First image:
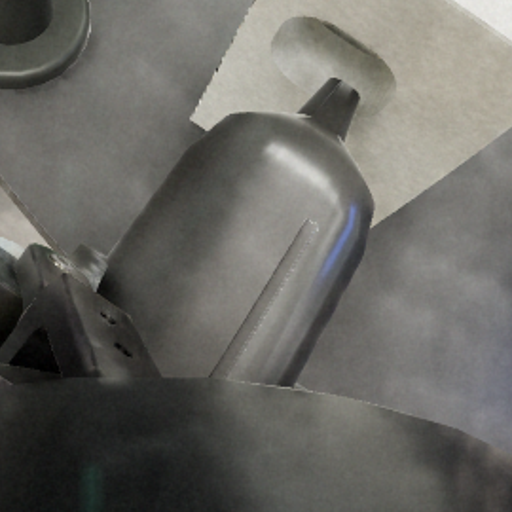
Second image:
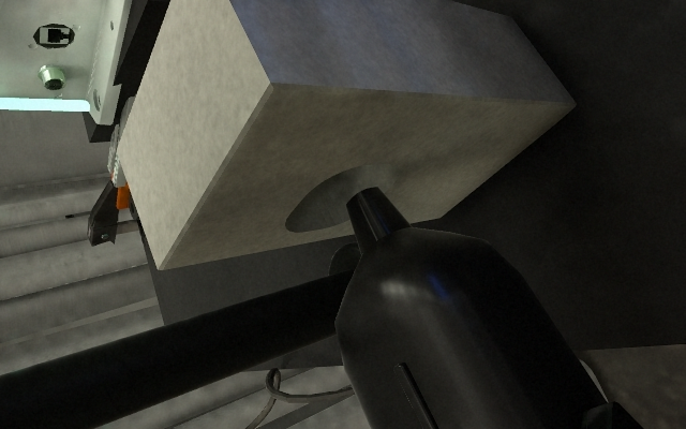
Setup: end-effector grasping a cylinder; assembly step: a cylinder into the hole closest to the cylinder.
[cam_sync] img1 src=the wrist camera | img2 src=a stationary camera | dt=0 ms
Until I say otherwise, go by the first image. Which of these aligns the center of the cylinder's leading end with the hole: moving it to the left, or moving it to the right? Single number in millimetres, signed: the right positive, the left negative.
-5.0
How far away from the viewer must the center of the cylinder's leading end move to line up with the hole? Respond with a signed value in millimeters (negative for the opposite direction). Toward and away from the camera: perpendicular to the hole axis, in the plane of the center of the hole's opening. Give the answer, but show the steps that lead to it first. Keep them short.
The first image: leading end at (341,91), hole at (331,68)
The second image: leading end at (362,197), hole at (343,199)
Let g be the gap along the axis, d the offset away from the first image's camera, and s the offset to the right in the first image
s ≈ 5.0 mm
In the first image it looks 3.5 mm out along the axis: 0.83 g + 0.56 d - 0.01 s = 3.5
In the second image it looks 4.9 mm across the axis (right is positive): 0.76 d + 0.65 s = 4.9
Solving: g = 2.8 mm, d = 2.2 mm
So: -2.2
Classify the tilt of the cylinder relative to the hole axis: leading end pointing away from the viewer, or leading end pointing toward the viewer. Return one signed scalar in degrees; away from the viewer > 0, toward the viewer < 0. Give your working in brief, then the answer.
If it were straight, the cylinder would be seen about 57° from end-on
It's seen about 58° from end-on
Its back end leans 58 - 57 = 1° away from the viewer, so its leading end points toward the viewer
So: -1
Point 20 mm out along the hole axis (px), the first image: (293,129)
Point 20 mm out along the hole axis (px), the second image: (376,264)
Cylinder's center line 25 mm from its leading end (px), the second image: (408,280)
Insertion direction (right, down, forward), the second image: [-0.43, -0.84, 0.34]
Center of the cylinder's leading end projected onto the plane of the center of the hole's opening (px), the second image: (358,188)
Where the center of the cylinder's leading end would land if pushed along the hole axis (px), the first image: (346,83)
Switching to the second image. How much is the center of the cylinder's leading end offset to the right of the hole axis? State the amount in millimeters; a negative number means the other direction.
+5.0
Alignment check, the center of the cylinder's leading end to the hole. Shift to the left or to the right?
Left
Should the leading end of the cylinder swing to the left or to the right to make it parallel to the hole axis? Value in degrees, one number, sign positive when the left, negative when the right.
-1
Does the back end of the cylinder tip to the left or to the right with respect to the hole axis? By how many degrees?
1° right
